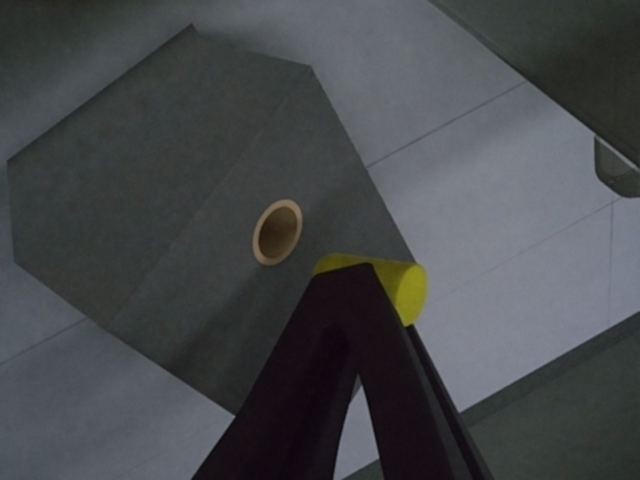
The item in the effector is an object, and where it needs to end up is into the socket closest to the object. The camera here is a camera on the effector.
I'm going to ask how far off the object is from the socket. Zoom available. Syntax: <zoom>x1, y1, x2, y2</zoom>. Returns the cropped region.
<zoom>190, 130, 490, 430</zoom>
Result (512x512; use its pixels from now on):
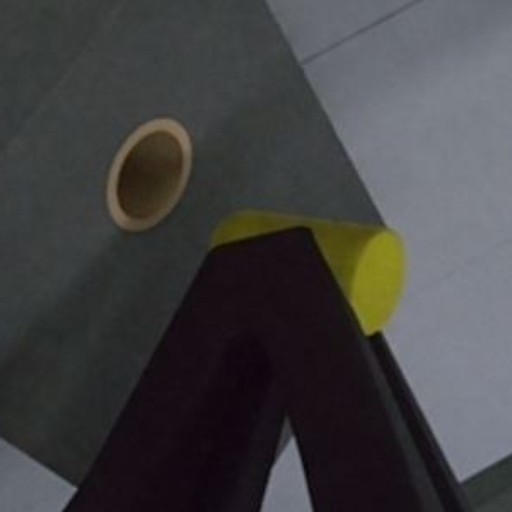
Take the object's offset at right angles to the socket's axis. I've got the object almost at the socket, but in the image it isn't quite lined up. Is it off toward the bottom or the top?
bottom
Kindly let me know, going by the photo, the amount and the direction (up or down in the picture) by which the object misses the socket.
Down, 4.5 mm
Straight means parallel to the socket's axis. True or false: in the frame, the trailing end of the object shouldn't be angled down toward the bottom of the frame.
False
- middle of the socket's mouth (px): (150, 175)
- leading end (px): (217, 243)
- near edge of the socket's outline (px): (122, 161)
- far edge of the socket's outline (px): (177, 188)
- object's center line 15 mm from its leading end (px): (313, 266)
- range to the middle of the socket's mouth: 15.8 cm
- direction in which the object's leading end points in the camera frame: [-0.79, -0.16, 0.58]
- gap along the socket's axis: 1.51 cm
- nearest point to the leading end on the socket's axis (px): (230, 211)
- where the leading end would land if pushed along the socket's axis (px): (138, 204)
